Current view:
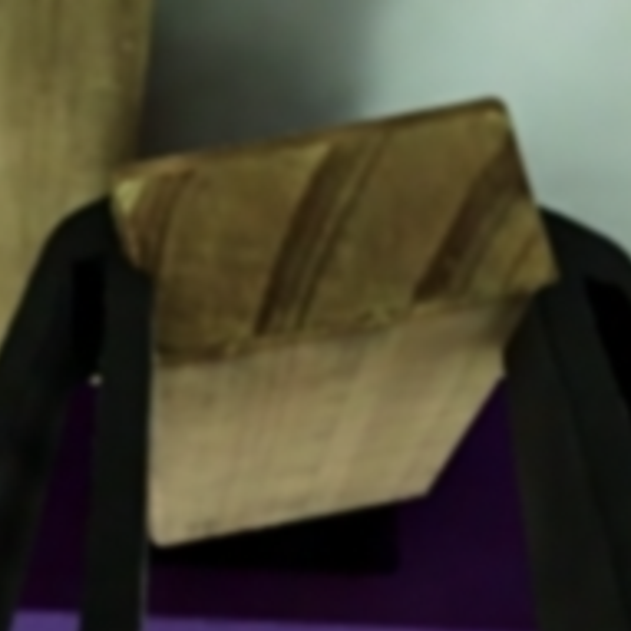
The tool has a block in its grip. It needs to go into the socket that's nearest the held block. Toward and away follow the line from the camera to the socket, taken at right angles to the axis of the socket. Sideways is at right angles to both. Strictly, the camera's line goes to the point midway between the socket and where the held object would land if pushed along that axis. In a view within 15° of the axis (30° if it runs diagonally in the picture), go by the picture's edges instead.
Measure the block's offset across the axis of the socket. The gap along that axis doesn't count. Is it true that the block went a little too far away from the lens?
Yes

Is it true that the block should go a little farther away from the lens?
No

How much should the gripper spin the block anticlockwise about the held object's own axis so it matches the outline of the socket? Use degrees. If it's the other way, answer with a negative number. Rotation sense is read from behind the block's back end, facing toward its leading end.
-12.5

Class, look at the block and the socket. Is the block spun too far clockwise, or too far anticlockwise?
anticlockwise

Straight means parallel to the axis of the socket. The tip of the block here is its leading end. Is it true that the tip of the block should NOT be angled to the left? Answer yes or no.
no

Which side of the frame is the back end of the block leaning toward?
Left

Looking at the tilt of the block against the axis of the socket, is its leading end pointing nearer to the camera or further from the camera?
further

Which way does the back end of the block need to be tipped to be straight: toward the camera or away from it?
The back end needs to be tipped away from the camera.

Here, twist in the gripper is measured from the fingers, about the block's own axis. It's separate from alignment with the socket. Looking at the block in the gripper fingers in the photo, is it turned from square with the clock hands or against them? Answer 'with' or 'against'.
against
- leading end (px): (274,451)
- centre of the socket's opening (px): (256,495)
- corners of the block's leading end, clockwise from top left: (122,407), (392,355), (429,496), (151,550)
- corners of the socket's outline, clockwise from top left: (117,418), (391,433), (399,576), (114,562)
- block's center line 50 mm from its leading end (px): (320,274)
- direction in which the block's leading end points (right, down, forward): [0.02, 0.31, 0.95]
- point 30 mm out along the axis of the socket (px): (309,372)
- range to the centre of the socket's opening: 17.6 cm
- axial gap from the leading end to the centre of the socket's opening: 5.4 mm
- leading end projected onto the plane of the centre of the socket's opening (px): (265,471)
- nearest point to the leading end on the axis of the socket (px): (264,476)
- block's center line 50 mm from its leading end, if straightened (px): (384,195)
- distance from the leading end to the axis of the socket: 3.1 mm
